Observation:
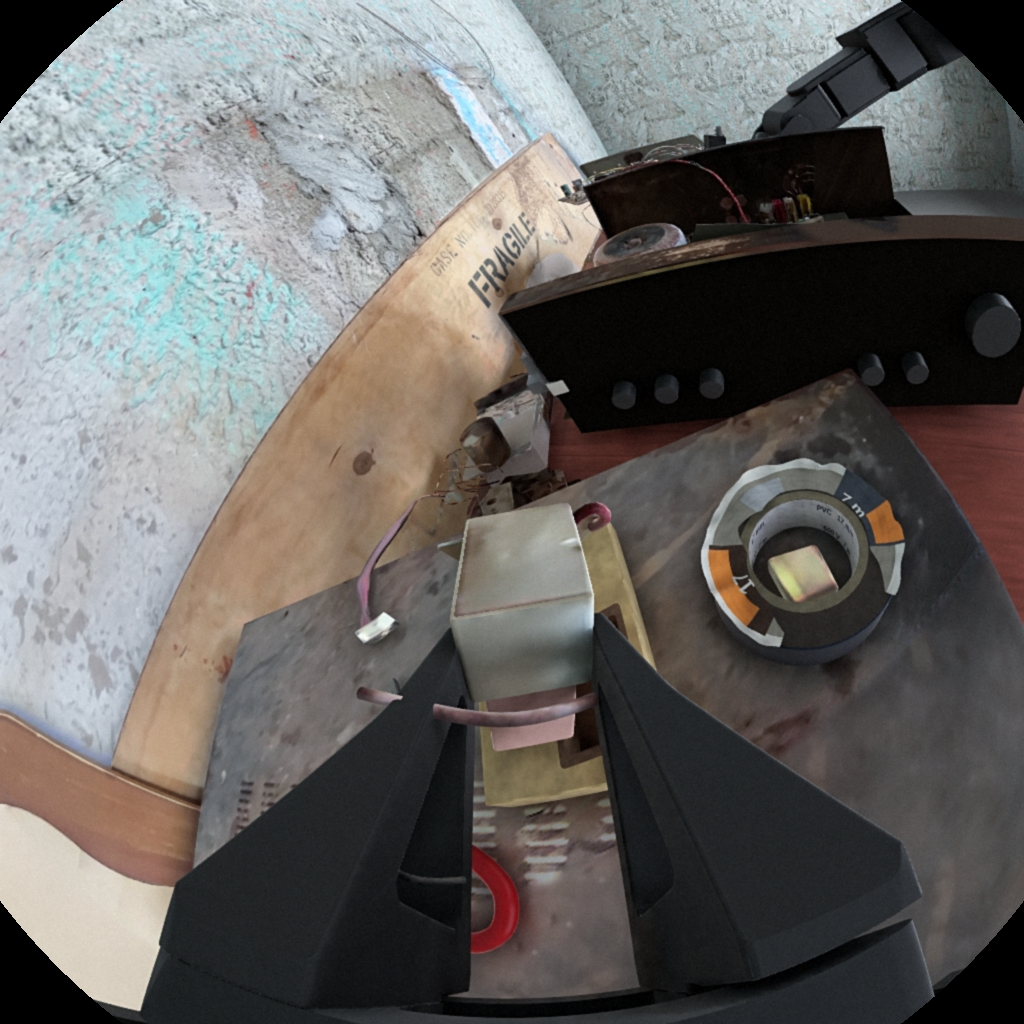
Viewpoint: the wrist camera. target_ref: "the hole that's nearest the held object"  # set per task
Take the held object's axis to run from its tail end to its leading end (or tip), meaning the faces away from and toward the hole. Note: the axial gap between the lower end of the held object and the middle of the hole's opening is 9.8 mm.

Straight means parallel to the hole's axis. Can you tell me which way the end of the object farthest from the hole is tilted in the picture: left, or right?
Right
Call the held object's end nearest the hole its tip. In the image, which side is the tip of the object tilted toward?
Left
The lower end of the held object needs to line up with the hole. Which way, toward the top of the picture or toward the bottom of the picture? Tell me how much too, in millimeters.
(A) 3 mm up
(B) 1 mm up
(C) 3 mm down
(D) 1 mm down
A
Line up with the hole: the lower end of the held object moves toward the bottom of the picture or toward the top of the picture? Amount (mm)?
3 mm up
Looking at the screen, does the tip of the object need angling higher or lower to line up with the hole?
Higher
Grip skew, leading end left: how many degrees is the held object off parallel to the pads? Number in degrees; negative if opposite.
-0.4
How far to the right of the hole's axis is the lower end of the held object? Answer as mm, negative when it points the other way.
-15
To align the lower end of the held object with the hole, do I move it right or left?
right
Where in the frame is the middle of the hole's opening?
[592, 683]
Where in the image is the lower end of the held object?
[531, 694]
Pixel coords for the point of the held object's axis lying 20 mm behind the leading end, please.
[525, 646]
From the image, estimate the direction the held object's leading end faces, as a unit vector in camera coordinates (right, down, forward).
[0.12, 0.88, 0.47]
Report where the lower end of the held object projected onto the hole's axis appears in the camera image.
[579, 675]
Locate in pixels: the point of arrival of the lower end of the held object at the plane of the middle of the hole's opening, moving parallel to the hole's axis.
[546, 702]
